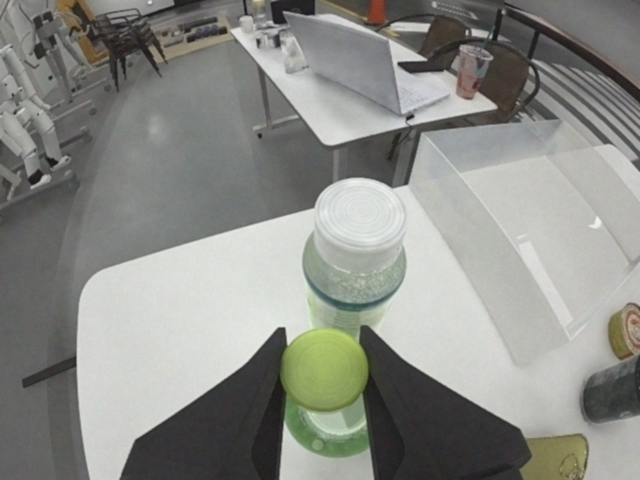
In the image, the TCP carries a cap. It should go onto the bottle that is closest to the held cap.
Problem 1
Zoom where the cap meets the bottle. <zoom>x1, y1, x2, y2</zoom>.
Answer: <zoom>220, 290, 390, 460</zoom>
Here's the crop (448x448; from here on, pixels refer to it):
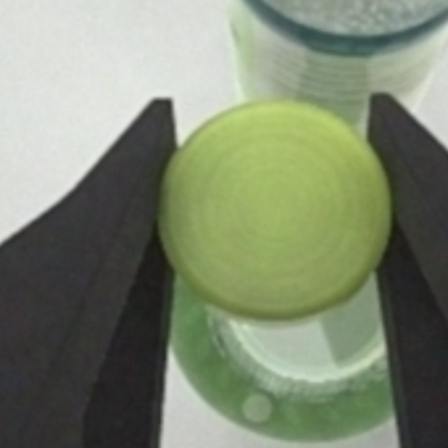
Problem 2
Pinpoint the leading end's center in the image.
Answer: [274, 222]
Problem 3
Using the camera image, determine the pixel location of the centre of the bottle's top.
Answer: [318, 291]
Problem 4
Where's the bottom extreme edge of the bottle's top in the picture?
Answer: [319, 372]
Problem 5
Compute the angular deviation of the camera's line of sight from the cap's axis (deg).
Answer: 11°
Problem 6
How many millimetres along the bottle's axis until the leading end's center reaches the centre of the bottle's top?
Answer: Unclear when looking along the axis: about 11 to 25 mm. A side view would settle it.
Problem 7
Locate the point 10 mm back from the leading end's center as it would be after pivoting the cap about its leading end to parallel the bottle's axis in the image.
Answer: [274, 210]
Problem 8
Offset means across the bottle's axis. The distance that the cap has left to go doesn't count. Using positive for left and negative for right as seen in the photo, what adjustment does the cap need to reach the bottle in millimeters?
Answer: -6.5 mm
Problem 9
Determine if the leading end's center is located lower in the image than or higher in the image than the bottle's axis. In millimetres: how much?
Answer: Higher, 9.0 mm
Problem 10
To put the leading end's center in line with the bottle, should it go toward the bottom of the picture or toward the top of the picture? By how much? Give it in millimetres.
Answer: Down, 9.0 mm
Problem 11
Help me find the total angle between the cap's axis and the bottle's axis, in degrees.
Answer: 2°
